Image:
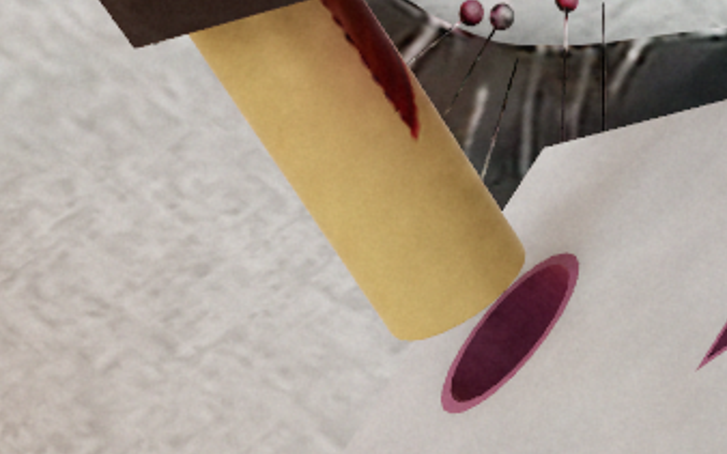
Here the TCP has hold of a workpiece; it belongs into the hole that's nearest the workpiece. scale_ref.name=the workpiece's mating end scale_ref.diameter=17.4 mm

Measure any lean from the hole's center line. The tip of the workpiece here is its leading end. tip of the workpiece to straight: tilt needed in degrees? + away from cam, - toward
-5°

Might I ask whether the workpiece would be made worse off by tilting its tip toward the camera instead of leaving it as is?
No

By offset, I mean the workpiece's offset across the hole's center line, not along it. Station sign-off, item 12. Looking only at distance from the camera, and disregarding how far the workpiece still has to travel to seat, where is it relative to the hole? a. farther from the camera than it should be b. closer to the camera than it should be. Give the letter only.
b

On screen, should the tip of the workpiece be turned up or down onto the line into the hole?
up

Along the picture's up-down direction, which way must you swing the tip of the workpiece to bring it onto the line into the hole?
Upward

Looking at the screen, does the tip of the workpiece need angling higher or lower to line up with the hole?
Higher
